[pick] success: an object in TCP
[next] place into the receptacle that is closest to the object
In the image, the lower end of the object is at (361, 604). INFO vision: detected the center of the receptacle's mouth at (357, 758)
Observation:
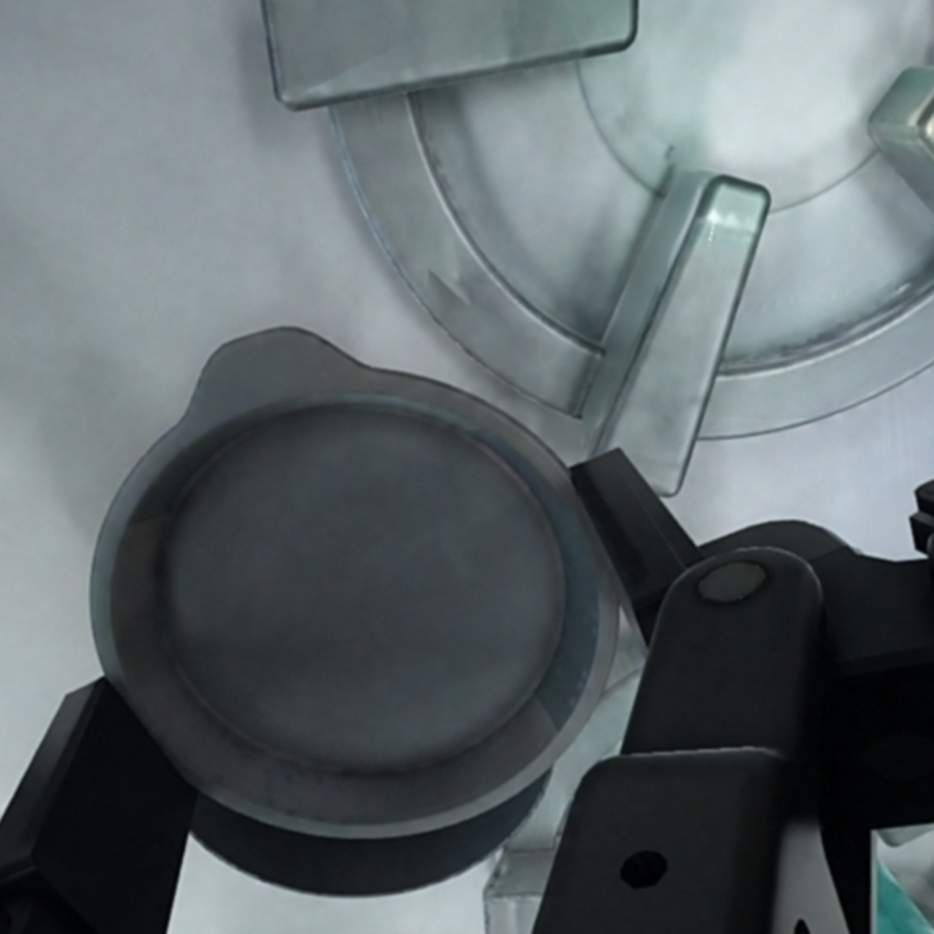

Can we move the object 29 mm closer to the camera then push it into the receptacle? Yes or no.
No. That move goes the wrong way. Swing the object's back end 2 degrees right and 3 degrees farther from the camera, pivoting on its leading end. Move the object 29 mm farther from the camera. Then push it straight in.
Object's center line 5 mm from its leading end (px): (360, 621)
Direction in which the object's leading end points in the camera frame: [-0.04, -0.48, 0.88]
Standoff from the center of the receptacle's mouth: 3 mm
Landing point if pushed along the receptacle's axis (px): (362, 593)
